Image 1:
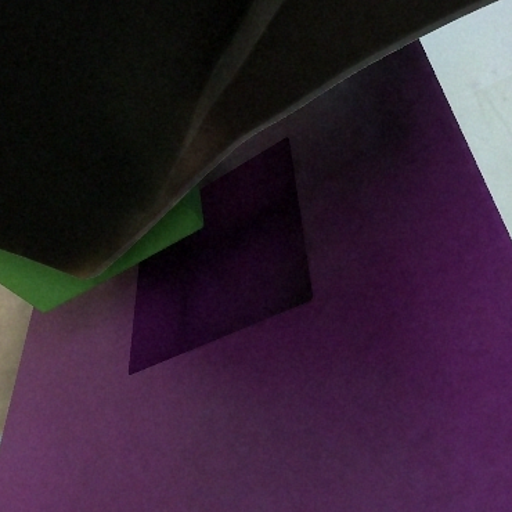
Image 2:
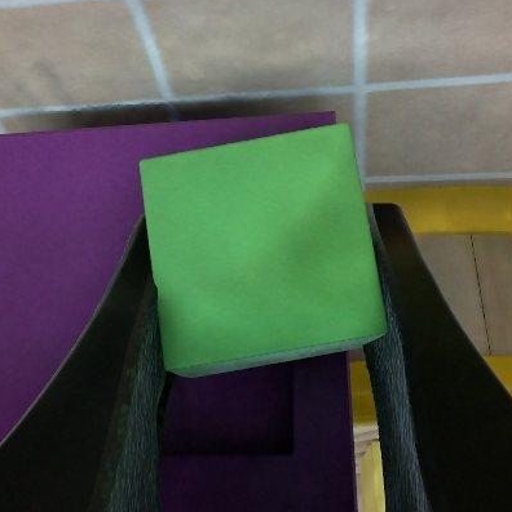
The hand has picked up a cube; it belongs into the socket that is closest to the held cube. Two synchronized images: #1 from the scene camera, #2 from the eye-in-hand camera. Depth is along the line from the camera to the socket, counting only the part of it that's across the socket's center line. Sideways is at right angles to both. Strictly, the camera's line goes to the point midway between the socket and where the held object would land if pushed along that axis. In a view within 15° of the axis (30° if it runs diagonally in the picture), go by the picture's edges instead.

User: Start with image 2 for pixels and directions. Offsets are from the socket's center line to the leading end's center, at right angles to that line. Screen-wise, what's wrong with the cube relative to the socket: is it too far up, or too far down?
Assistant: It's too far up on the screen.

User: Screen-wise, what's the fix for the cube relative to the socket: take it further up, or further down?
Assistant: Take it further down on the screen.

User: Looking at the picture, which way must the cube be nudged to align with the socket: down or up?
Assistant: Down

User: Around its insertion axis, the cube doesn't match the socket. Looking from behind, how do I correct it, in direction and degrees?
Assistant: Clockwise by 9.0°

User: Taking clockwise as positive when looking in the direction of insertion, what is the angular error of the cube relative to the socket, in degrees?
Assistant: -9.0°

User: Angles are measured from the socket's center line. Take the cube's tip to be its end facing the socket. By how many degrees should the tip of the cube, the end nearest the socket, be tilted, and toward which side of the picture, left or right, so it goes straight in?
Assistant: 5.1° to the right

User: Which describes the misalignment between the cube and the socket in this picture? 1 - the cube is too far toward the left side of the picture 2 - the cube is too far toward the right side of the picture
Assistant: 2

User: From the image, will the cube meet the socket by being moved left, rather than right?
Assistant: Yes

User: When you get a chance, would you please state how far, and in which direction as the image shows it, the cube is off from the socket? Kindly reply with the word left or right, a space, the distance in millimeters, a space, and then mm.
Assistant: right 13.5 mm

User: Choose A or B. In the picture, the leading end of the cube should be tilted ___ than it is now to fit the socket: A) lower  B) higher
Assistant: A

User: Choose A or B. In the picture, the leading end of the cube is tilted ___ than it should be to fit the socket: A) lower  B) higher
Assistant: B
